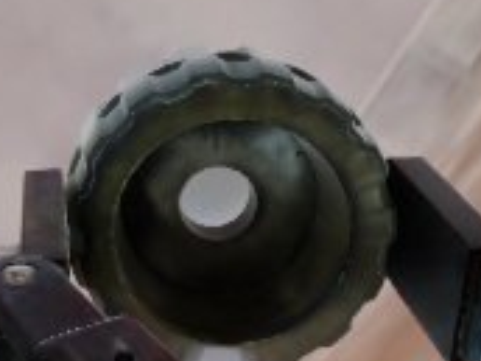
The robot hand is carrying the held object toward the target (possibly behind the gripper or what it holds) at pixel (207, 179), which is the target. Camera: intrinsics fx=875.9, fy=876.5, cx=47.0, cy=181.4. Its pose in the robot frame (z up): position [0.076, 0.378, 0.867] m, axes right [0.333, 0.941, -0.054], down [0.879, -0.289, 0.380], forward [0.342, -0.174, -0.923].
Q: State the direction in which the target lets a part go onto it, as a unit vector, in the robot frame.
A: [0.00, 0.00, -1.00]

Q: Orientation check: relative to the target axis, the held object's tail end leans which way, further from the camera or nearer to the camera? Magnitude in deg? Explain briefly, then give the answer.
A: If it were straight, the held object would be seen about 24° from end-on
It's seen about 17° from end-on
Its tail end leans 24 - 17 = 7° nearer to the camera, so its leading end points further from the camera
So: Nearer, 7°

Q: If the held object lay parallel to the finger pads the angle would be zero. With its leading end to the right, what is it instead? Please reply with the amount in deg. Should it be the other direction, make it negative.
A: 4

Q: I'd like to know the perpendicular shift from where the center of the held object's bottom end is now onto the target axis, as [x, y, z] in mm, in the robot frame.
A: [0.1, -0.3, 0.0]

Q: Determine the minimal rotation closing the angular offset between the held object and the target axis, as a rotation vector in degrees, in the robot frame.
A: [1, 7, 0]
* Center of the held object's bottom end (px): (212, 190)
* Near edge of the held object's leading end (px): (169, 51)
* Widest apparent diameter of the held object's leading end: 296 px
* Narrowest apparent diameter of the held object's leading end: 279 px
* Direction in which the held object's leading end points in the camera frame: [0.07, -0.26, 0.96]
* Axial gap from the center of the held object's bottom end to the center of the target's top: 6.6 mm
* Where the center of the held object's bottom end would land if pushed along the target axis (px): (208, 178)
